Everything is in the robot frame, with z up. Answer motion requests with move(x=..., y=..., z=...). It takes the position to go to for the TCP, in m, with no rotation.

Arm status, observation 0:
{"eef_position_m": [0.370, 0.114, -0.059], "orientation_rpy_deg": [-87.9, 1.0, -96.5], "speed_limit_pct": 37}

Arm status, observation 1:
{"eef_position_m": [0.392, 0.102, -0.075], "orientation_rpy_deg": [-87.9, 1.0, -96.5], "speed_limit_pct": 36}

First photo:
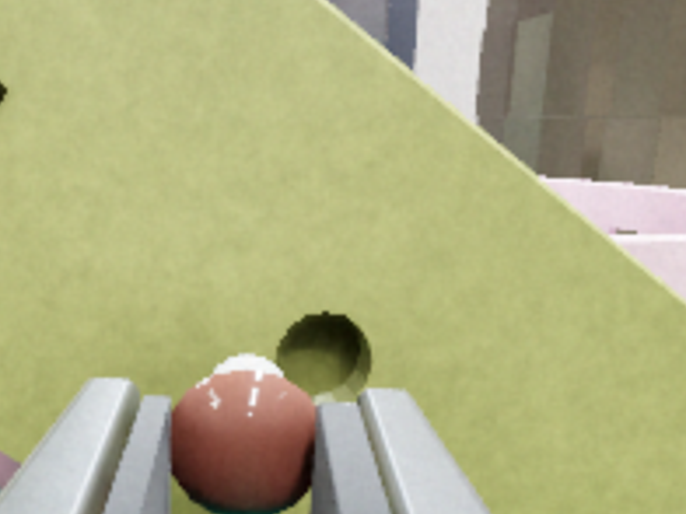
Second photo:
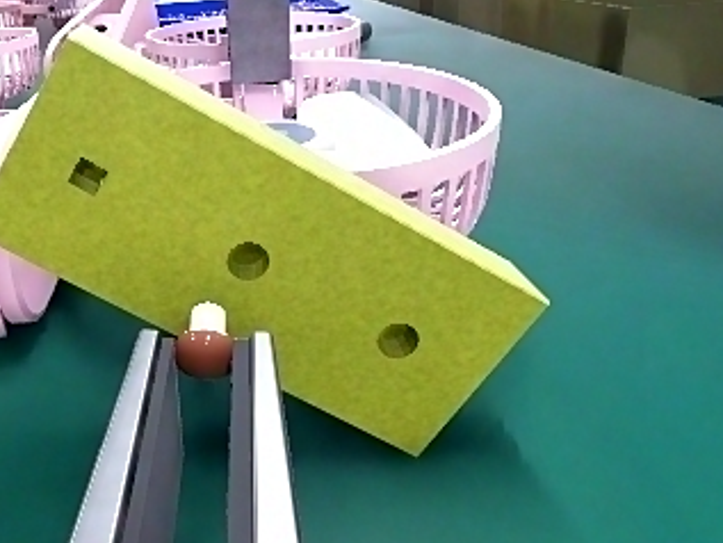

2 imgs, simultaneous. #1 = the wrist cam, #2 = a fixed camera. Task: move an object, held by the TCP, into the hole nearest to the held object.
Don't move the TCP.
move(x=0.392, y=0.102, z=-0.075)
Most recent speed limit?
36%
